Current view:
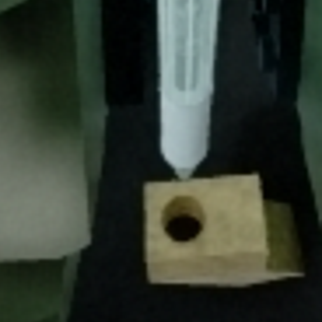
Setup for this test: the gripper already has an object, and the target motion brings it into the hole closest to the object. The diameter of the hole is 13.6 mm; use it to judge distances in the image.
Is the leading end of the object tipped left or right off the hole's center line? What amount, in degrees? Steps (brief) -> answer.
Leading end at (184, 171)
50 mm back along its center line: (186, 90)
If it were straight, that would be at (182, 84)
The difference has a component of 3.7 px right
At about 4.44 px/mm, that's 3.7 / 4.44 = 0.8 mm
Its rear end leans asin(0.8 / 50) = 1° that way, so its leading end points left
Answer: Left, 1°
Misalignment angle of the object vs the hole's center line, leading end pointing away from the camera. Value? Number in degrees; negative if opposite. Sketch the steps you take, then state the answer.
If it were straight, the object would be seen about 21° from end-on
It's seen about 19° from end-on
Its rear end leans 21 - 19 = 2° closer to the camera, so its leading end points farther from the camera
Answer: 2
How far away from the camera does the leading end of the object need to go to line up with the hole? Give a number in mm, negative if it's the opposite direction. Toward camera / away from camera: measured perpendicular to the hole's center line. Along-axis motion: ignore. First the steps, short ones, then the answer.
Leading end at (184, 171), hole at (183, 218)
Gap along the axis ≈ 30.5 mm
Pushed straight in, it lands at (185, 209)
Its miss has a component of 8.3 px farther from the camera
Scale that way ≈ 3.43 px/mm
Offset = 8.3 / 3.43 = 2.4 mm
Answer: -2.4
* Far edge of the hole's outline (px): (182, 194)
